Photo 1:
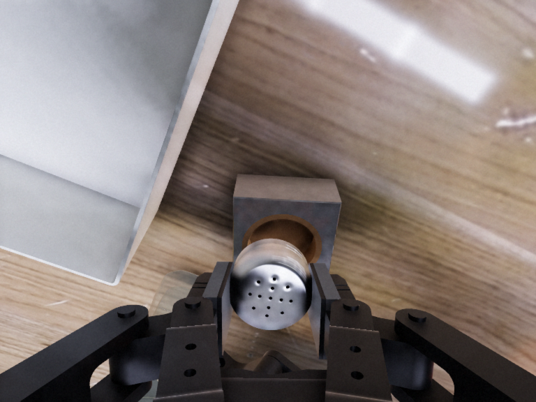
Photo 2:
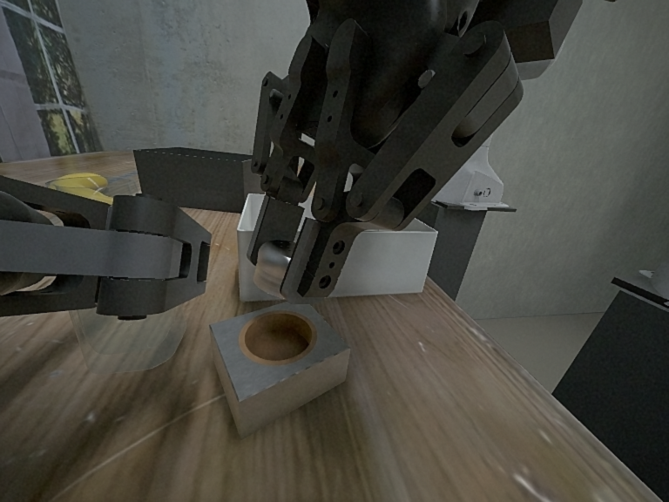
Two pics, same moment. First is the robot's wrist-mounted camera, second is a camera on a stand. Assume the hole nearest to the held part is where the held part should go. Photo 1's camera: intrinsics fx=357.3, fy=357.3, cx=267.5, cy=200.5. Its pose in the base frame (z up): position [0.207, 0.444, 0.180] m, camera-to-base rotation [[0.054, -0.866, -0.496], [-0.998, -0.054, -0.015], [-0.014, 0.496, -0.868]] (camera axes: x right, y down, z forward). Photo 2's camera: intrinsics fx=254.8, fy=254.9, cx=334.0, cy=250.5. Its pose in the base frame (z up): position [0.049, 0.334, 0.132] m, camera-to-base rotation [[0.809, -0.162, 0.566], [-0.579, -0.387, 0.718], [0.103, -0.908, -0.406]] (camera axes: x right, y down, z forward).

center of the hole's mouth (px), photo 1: (281, 248)
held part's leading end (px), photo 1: (271, 273)
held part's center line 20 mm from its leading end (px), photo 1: (270, 297)
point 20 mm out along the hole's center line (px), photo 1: (282, 274)
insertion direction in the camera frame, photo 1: [0.01, -0.50, 0.87]
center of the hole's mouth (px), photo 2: (279, 334)
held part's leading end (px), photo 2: (285, 284)
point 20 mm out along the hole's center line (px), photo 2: (279, 303)
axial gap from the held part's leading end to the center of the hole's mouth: 26.8 mm
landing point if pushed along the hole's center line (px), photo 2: (284, 324)
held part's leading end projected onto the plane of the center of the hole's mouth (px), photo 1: (271, 238)

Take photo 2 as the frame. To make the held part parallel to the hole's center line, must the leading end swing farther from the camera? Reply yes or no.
yes

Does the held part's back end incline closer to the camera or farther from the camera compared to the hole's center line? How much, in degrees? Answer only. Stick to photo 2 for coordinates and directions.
farther, 8 deg

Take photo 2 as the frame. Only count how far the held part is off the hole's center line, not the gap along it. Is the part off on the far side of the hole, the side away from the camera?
Yes

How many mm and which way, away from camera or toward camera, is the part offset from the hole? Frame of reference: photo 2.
7.6 mm away from the camera.

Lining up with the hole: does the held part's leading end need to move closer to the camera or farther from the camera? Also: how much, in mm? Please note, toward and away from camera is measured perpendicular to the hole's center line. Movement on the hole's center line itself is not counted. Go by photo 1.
farther, 6.2 mm

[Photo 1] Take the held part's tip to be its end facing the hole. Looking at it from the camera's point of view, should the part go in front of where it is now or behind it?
behind
